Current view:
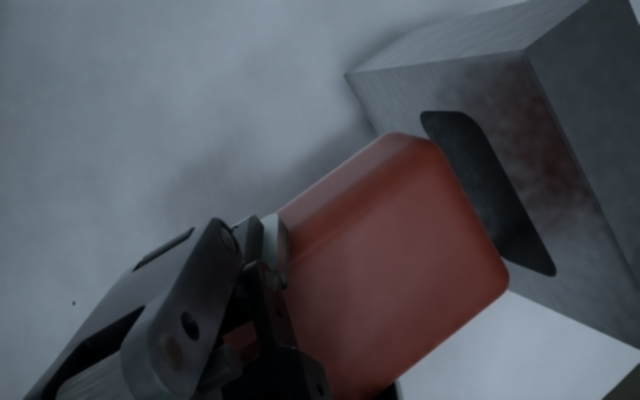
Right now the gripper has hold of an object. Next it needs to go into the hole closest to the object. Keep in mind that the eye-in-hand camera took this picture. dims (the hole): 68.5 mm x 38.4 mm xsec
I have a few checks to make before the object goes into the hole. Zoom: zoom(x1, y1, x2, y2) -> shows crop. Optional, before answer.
zoom(240, 0, 610, 370)
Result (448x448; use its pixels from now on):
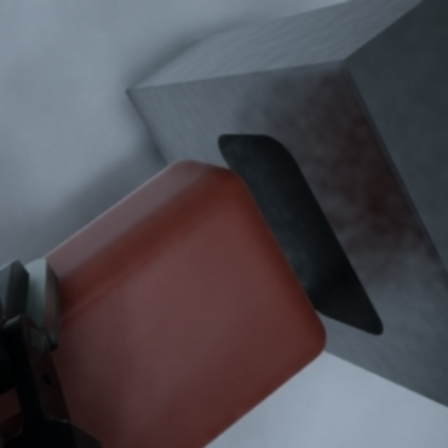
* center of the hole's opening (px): (298, 234)
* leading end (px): (263, 245)
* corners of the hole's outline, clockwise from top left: (209, 134), (281, 134), (392, 342), (310, 310)
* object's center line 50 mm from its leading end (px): (124, 351)
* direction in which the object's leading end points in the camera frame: [0.80, -0.59, 0.13]
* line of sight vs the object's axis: 72°
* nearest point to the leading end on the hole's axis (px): (271, 255)
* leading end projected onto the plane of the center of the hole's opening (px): (289, 224)
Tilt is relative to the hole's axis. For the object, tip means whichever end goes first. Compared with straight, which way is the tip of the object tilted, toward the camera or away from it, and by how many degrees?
Toward the camera, 3°
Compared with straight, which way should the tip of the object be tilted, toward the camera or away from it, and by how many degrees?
Away from the camera, 3°
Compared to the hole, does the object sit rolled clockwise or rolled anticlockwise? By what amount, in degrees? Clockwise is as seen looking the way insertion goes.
clockwise, 3°
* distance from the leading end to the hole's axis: 3.6 mm
